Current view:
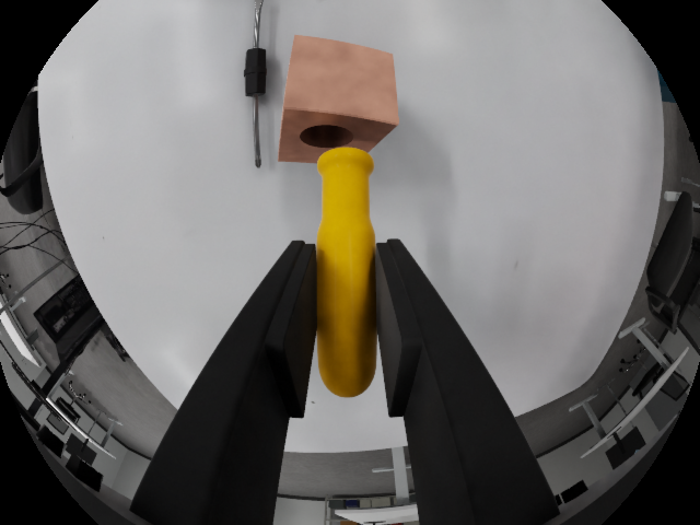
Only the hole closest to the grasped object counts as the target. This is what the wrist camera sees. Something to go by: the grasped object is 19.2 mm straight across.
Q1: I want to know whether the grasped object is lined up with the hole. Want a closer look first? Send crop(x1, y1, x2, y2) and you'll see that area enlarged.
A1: crop(120, 30, 530, 440)
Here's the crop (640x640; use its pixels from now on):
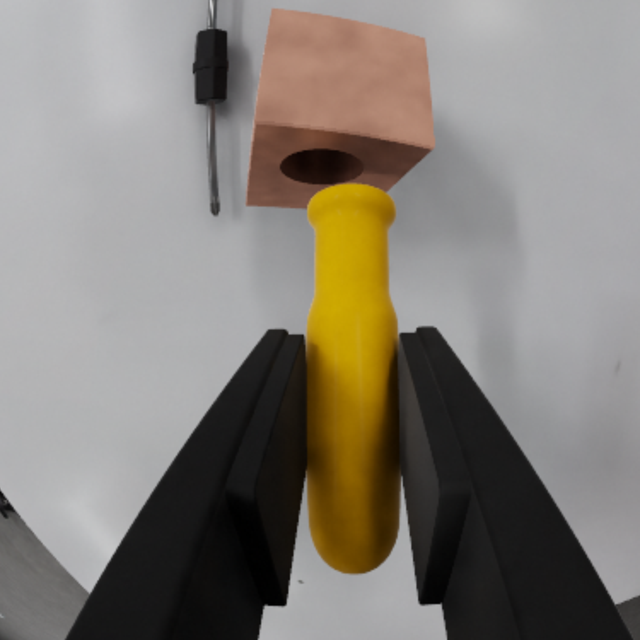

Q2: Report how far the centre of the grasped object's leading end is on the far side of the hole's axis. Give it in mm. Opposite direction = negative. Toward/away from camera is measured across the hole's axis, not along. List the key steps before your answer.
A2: Leading end at (351, 204), hole at (321, 168)
Gap along the axis ≈ 12.4 mm
Pushed straight in, it lands at (352, 155)
Its miss has a component of 13.2 px closer to the camera
Scale that way ≈ 1.86 px/mm
Offset = 13.2 / 1.86 = 7.1 mm
So: -7.1

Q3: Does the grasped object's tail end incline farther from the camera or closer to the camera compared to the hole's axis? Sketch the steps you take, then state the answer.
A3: If it were straight, the grasped object would be seen about 69° from end-on
It's seen about 59° from end-on
Its tail end leans 69 - 59 = 10° closer to the camera, so its leading end points farther from the camera
So: closer
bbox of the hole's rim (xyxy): [279, 148, 363, 184]
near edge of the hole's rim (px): (320, 148)
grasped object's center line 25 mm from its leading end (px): (352, 313)
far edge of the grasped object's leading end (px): (349, 224)
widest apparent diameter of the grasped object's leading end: 88 px
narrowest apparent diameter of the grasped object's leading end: 44 px
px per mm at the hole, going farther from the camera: 1.7
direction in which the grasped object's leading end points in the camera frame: [-0.01, -0.99, 0.13]
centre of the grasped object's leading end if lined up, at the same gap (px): (320, 214)
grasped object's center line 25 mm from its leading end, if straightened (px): (350, 317)
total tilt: 10 degrees
